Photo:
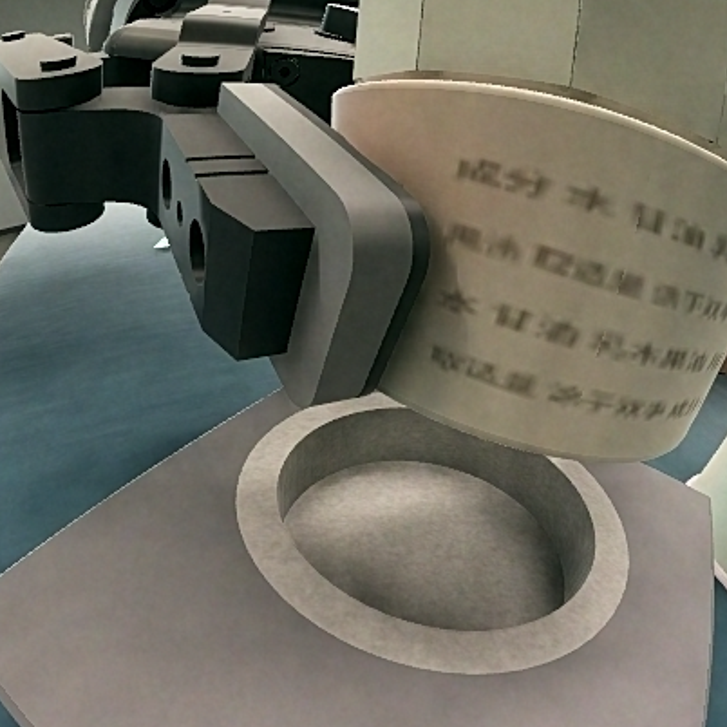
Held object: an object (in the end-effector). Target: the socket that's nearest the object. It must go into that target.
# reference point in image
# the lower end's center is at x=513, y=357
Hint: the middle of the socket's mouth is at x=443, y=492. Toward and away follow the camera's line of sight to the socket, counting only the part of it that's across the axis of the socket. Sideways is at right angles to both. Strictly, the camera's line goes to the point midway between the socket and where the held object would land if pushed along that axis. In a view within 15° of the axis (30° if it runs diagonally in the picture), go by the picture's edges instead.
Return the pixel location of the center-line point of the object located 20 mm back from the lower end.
x=547, y=209

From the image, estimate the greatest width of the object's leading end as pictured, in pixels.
369

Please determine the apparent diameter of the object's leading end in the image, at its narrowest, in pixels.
140

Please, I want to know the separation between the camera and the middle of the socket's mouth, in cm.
8.2 cm

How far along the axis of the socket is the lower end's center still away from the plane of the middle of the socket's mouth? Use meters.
0.0261 m

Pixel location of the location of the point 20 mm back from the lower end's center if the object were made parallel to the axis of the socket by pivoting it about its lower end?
x=548, y=210

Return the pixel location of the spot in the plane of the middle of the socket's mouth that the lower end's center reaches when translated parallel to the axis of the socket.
x=469, y=505

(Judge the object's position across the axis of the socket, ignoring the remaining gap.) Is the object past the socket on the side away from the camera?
No

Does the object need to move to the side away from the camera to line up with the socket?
Yes

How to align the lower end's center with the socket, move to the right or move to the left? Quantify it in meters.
0.0046 m left

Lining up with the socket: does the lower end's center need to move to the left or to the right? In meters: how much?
0.0046 m left

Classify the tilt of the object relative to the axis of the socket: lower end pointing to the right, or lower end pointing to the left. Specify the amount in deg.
0.3 degrees right

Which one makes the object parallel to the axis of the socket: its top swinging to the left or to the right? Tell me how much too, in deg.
0.3 degrees right
